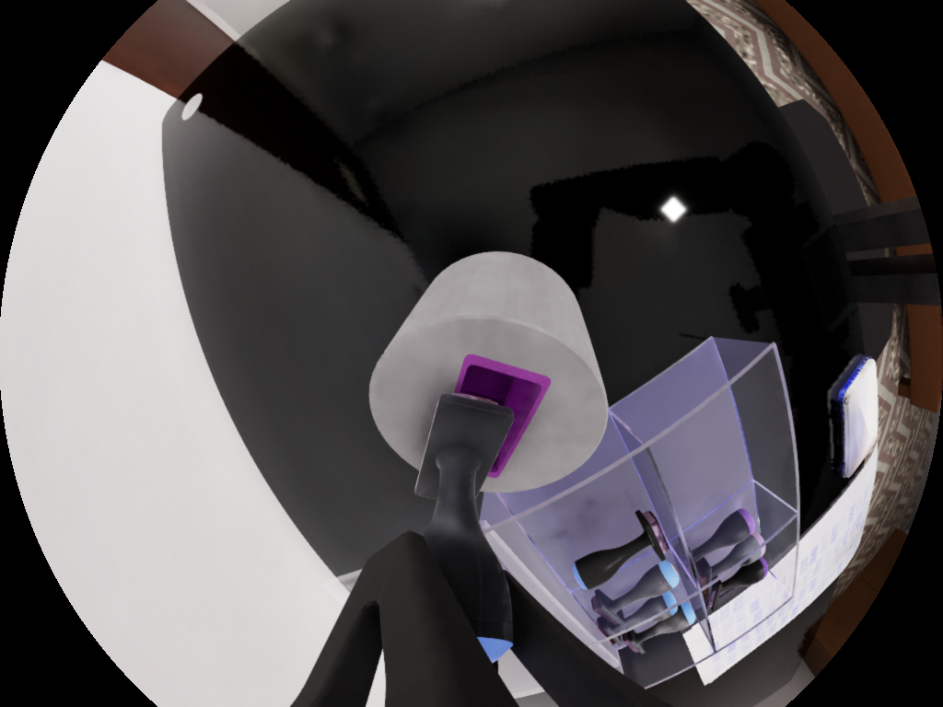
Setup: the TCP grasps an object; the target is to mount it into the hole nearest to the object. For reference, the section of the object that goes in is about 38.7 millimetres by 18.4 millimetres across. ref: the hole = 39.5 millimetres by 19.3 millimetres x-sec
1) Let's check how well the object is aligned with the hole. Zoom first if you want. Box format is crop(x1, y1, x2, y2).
crop(290, 260, 650, 620)
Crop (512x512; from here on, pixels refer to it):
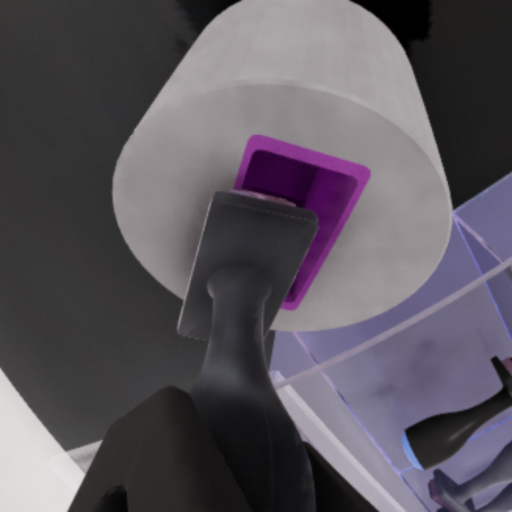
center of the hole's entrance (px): (276, 238)
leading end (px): (241, 256)
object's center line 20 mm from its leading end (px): (236, 337)
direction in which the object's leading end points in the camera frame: [0.01, -0.49, 0.87]
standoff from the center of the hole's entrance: 3 mm
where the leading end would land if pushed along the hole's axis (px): (243, 247)

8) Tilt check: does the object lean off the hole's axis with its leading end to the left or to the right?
left

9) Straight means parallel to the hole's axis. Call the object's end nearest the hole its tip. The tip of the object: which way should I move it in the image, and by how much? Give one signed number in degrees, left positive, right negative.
-7°

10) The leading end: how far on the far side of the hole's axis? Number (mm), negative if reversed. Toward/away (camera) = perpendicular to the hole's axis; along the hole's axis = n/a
+5

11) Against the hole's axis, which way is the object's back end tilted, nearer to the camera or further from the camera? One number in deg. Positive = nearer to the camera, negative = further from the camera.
+5

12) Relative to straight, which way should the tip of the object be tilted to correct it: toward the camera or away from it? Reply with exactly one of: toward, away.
toward

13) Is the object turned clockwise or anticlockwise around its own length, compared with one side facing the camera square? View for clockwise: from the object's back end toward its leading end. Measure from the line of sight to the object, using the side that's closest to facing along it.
clockwise

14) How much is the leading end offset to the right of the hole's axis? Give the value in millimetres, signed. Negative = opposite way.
-6

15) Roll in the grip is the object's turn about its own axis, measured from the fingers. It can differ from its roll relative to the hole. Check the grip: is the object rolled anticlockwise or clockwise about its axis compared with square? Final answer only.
anticlockwise
